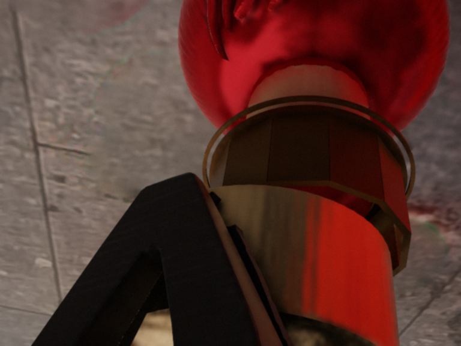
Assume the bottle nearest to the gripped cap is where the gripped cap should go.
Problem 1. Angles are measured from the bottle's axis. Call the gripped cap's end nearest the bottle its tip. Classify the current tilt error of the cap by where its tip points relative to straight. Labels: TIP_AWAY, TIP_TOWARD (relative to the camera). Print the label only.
TIP_TOWARD

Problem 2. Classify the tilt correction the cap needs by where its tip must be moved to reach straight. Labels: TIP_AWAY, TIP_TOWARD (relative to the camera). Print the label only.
TIP_AWAY

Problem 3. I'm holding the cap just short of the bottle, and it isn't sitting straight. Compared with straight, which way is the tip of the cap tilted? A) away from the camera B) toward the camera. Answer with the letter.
B

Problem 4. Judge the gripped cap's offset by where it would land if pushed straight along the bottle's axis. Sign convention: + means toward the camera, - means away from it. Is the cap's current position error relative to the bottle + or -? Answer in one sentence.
The error is +.

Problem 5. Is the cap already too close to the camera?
Yes

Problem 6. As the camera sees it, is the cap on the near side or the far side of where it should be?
the near side

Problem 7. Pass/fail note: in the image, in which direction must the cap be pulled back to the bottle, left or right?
Right

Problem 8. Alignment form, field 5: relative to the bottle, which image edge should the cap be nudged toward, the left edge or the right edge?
Right edge

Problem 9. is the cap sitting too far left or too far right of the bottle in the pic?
too far left
